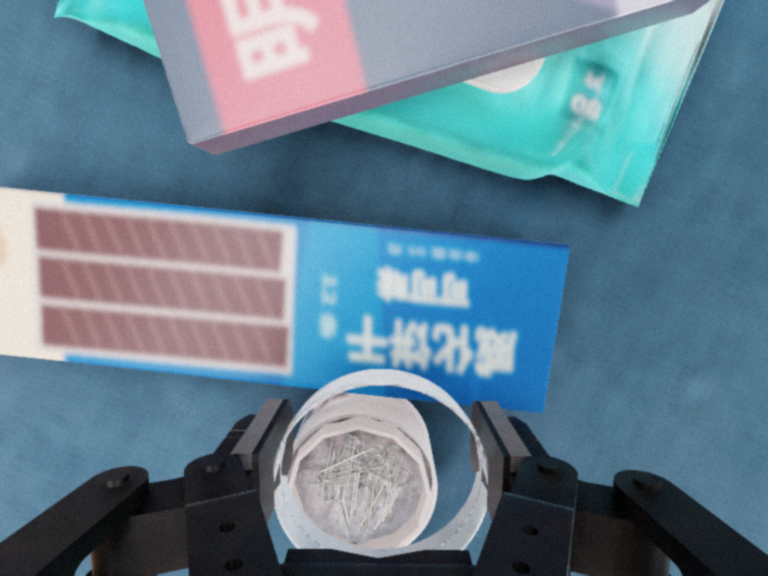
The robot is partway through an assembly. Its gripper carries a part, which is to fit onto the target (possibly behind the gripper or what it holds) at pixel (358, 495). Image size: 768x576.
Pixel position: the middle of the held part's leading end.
x=381, y=461
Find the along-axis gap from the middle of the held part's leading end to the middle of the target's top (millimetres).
23.7
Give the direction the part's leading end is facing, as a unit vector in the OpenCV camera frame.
[0.00, -0.16, 0.99]
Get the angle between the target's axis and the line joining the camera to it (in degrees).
31
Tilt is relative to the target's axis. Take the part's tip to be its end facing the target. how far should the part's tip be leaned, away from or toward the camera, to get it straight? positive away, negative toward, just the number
+2°
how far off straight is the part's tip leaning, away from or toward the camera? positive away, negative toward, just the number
-2°
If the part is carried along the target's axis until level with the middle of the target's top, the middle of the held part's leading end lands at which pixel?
x=381, y=428
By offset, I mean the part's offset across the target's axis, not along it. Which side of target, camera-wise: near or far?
Near.
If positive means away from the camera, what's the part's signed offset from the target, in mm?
-25.0 mm
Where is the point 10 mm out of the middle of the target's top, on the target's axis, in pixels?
x=357, y=512
